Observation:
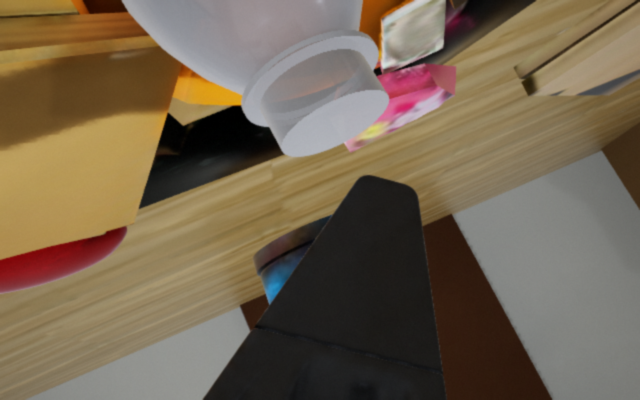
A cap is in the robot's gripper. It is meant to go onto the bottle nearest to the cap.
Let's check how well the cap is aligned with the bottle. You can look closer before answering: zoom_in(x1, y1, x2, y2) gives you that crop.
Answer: zoom_in(80, 0, 430, 350)
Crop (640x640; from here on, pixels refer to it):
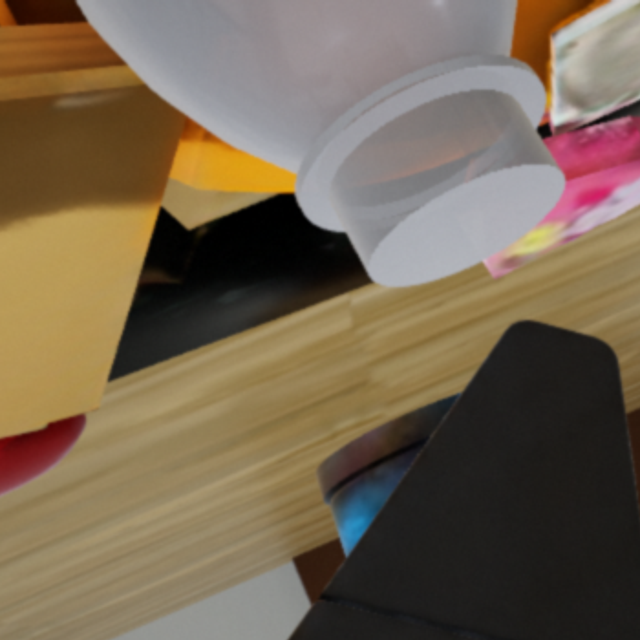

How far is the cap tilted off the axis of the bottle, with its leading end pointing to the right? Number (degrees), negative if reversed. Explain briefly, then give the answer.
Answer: Leading end at (450, 430)
10 mm back along its center line: (481, 513)
If it were straight, that would be at (488, 510)
The difference has a component of 8.0 px to the left
At about 9.05 px/mm, that's 8.0 / 9.05 = 0.9 mm
Its back end leans asin(0.9 / 10) = 5° that way, so its leading end points to the right
So: 5

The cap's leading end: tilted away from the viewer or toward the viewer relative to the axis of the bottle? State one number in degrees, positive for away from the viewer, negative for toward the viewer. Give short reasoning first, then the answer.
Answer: If it were straight, the cap would be seen about 79° from end-on
It's seen about 78° from end-on
Its back end leans 79 - 78 = 1° toward the viewer, so its leading end points away from the viewer
So: 1

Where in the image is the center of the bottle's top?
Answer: (467, 229)

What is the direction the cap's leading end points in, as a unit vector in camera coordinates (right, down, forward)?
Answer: [-0.33, -0.90, 0.27]

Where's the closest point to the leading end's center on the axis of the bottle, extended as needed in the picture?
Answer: (546, 386)

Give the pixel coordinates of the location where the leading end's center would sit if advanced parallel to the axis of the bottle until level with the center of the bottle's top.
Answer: (374, 270)
